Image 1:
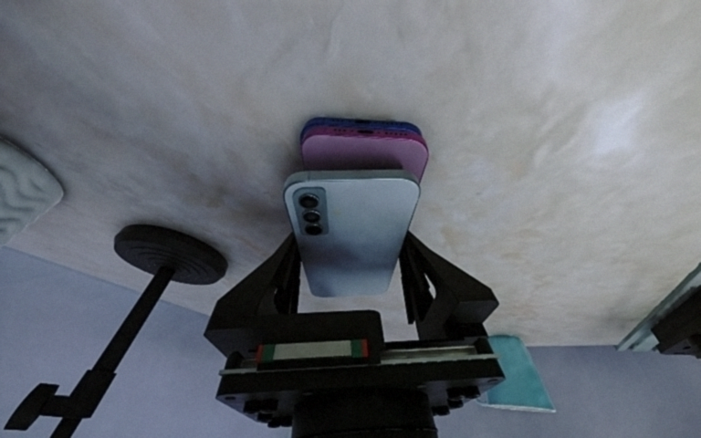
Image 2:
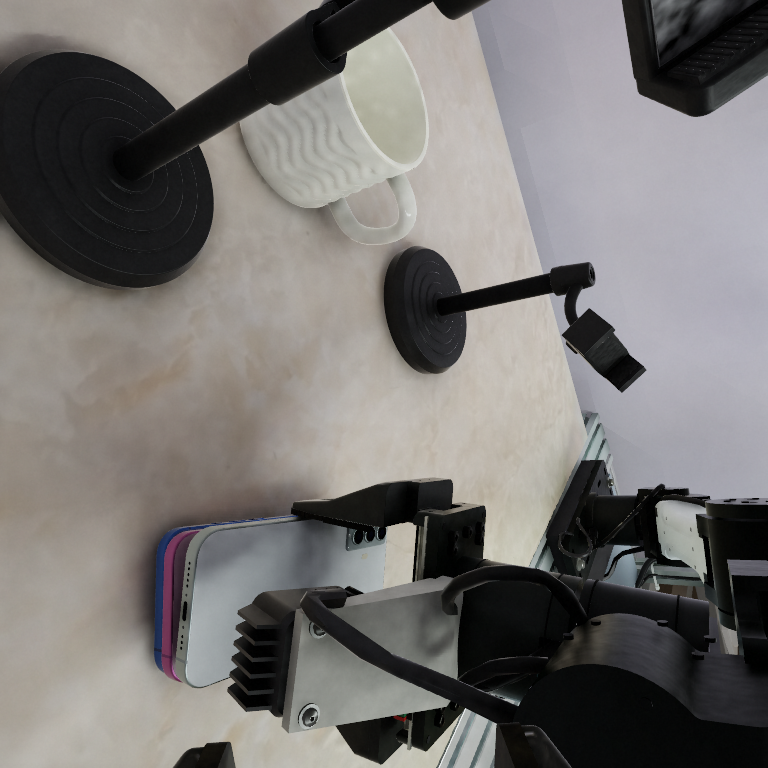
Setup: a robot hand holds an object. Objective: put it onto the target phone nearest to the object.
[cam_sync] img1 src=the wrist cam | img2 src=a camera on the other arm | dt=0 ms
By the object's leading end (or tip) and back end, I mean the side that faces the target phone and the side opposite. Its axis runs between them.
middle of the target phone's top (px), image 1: (358, 224)
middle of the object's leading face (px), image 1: (350, 248)
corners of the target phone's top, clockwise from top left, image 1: (295, 131), (435, 140), (390, 271), (320, 265)
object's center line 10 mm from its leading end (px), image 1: (350, 260)
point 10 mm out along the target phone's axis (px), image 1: (357, 234)
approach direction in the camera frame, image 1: [0.09, -0.77, 0.63]
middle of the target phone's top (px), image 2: (284, 584)
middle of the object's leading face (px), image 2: (295, 581)
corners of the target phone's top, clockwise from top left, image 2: (172, 534), (363, 511), (365, 621), (169, 691)
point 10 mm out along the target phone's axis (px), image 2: (297, 586)
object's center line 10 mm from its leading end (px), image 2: (309, 585)
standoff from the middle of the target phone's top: 1.74 cm
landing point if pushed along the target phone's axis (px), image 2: (273, 578)
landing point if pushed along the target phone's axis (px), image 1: (352, 230)

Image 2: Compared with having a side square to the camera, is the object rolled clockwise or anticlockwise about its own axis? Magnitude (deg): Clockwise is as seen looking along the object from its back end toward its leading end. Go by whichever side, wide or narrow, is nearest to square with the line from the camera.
anticlockwise, 20°

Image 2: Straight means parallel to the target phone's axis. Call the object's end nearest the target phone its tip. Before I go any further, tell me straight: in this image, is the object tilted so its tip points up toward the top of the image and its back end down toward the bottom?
Yes

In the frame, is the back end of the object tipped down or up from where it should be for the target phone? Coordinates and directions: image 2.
down

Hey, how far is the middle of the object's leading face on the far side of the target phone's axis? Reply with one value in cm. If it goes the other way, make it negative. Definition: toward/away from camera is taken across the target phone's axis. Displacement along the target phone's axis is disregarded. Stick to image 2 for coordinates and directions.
-0.92

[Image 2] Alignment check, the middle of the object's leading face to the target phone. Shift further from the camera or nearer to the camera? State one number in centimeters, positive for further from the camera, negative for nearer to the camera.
0.92

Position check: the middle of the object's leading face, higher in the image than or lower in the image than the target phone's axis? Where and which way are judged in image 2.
higher

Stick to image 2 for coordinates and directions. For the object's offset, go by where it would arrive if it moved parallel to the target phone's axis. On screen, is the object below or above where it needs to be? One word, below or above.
above

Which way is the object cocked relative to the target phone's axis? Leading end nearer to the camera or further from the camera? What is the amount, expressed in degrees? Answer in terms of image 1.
further, 1°
